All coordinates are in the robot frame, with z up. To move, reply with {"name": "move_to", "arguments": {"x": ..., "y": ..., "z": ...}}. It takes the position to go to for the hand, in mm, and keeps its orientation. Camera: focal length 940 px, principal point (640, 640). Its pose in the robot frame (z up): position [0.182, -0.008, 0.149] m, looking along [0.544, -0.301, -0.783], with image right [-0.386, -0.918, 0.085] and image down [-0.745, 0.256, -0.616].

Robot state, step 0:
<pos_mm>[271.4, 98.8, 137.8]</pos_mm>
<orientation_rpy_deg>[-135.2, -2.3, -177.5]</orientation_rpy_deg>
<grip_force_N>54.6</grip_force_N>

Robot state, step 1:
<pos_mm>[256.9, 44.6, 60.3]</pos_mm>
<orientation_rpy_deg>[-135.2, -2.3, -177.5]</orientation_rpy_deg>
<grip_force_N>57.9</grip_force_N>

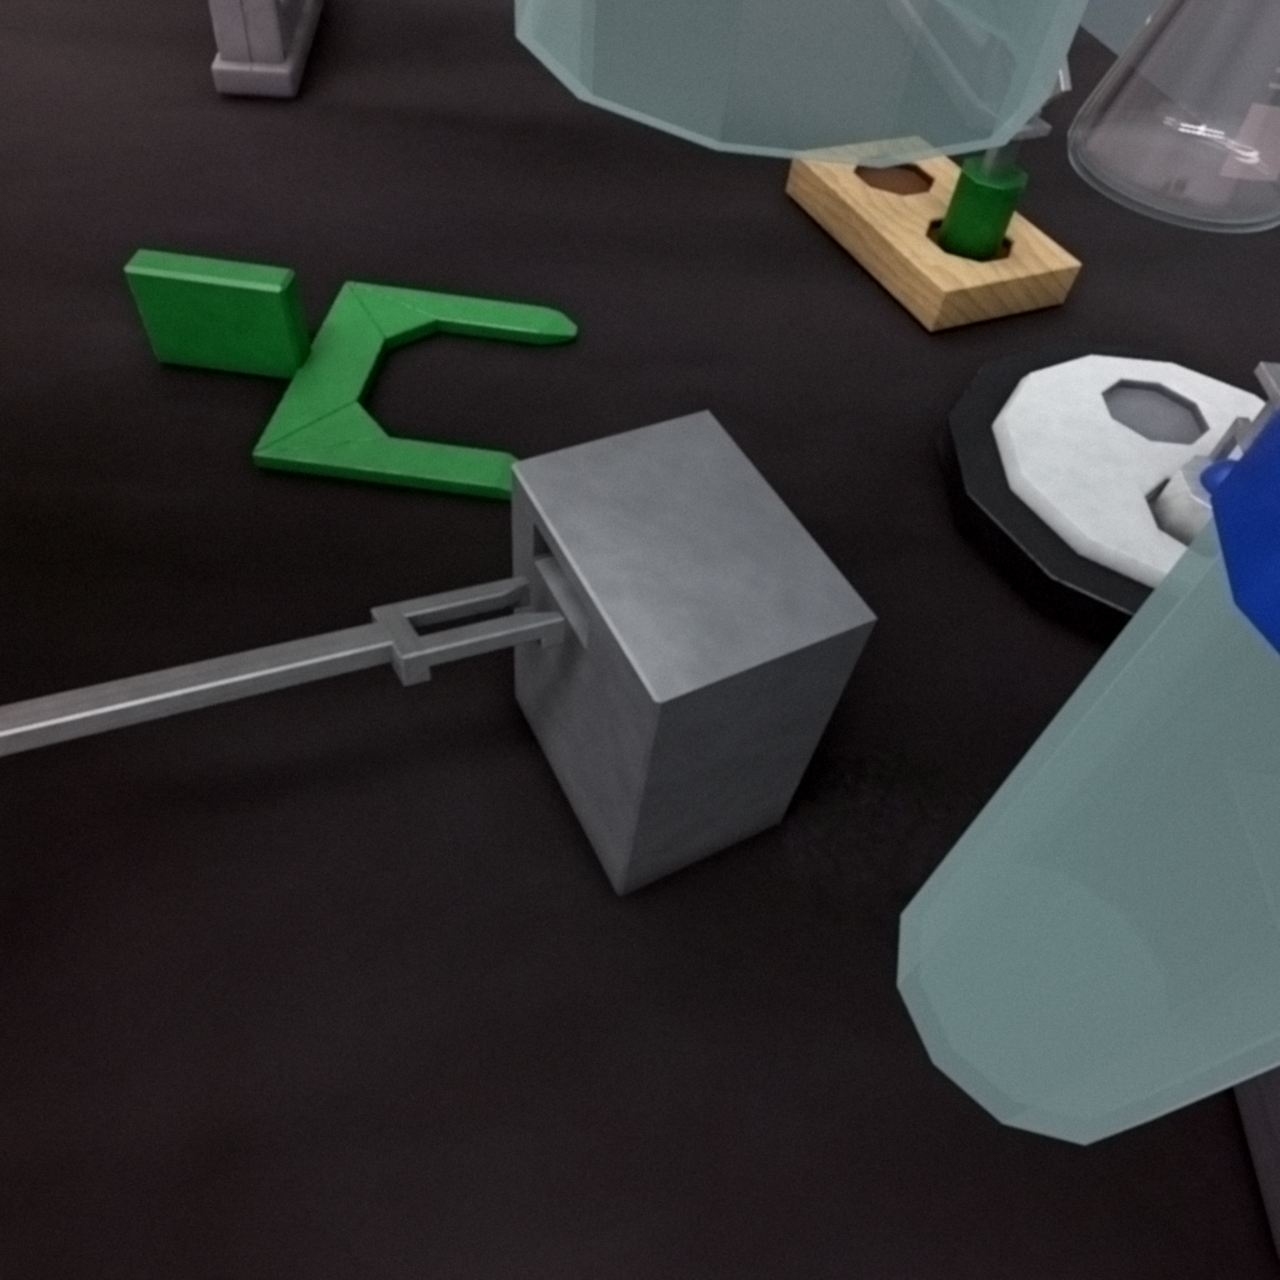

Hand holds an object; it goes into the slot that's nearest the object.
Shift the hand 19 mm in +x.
{"name": "move_to", "arguments": {"x": 275.9, "y": 44.6, "z": 60.3}}
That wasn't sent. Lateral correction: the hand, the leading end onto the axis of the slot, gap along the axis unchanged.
{"name": "move_to", "arguments": {"x": 258.9, "y": 44.8, "z": 61.6}}
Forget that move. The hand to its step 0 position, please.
{"name": "move_to", "arguments": {"x": 271.4, "y": 98.8, "z": 137.8}}
